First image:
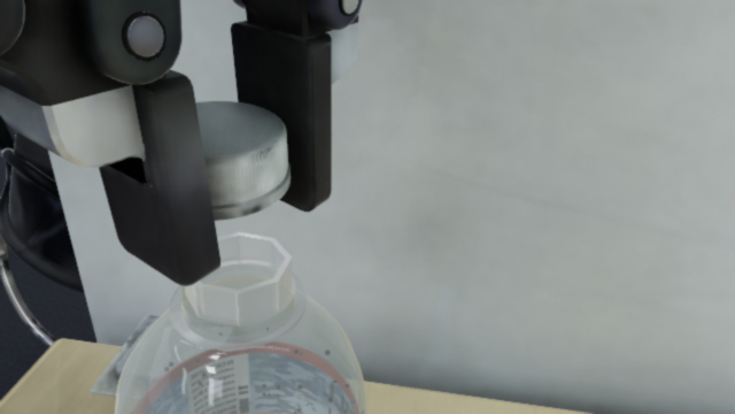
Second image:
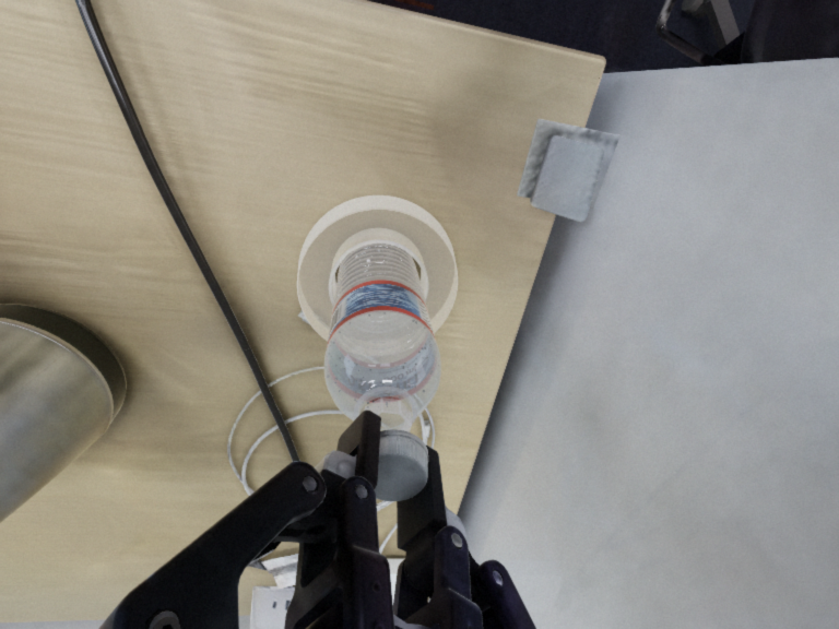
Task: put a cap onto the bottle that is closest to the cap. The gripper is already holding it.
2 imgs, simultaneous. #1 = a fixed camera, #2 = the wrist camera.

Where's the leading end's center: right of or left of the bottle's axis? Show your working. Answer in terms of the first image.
Leading end at (220, 180), bottle at (238, 260)
Gap along the axis ≈ 18.3 mm
Pushed straight on, it lands at (225, 254)
Its miss has a component of 12.3 px left
Scale that way ≈ 4.67 px/mm
Offset = 12.3 / 4.67 = 2.6 mm
So: Left
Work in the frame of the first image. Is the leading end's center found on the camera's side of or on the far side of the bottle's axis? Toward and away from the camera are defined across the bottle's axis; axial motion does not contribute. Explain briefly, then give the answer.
The first image: leading end at (220, 180), bottle at (238, 260)
The second image: leading end at (393, 455), bottle at (386, 429)
Let g be the gap along the axis, d the offset away from the first image's camera, and s the offset to the right in the first image
s ≈ -2.6 mm
In the first image it looks 16.6 mm out along the axis: 0.82 g + 0.58 d + 0.01 s = 16.6
In the second image it looks 2.3 mm across the axis (right is positive): 0.98 d + 0.2 s = 2.3
Solving: g = 18.2 mm, d = 2.9 mm
So: Far side
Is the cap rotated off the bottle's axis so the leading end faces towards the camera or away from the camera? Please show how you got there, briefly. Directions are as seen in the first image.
If it were straight, the cap would be seen about 64° from end-on
It's seen about 59° from end-on
Its back end leans 64 - 59 = 5° towards the camera, so its leading end points away from the camera
So: Away
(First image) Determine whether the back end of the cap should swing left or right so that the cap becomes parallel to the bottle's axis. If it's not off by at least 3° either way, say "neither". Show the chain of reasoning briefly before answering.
Leading end at (220, 180)
10 mm back along its center line: (215, 136)
If it were straight, that would be at (217, 135)
The difference has a component of 1.5 px left
At about 5.34 px/mm, that's 1.5 / 5.34 = 0.3 mm
Its back end leans asin(0.3 / 10) = 2° that way, so its leading end points right
So: neither
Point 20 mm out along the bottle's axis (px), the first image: (233, 178)
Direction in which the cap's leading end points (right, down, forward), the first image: [-0.07, 0.83, 0.56]
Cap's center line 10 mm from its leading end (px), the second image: (392, 474)
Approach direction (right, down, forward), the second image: [-0.11, -0.48, 0.87]
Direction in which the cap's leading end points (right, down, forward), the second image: [-0.03, -0.47, 0.88]
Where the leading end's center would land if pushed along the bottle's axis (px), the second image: (391, 423)
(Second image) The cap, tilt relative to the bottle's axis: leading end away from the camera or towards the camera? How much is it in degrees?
1° away
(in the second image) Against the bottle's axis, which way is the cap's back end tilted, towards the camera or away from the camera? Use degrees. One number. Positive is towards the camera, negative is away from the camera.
1
